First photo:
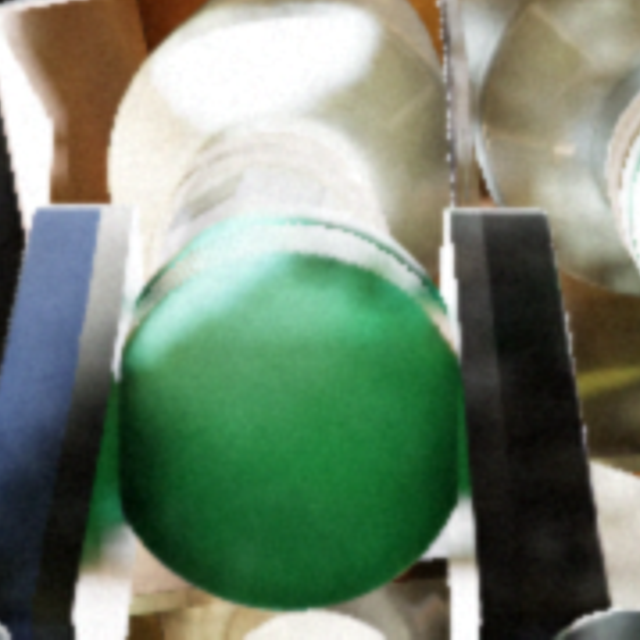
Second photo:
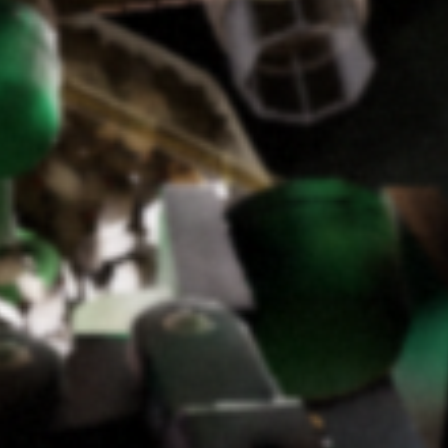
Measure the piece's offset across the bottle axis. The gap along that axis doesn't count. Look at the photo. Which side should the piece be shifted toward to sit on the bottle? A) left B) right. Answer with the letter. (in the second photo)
B
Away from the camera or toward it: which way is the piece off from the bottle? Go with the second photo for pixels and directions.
away
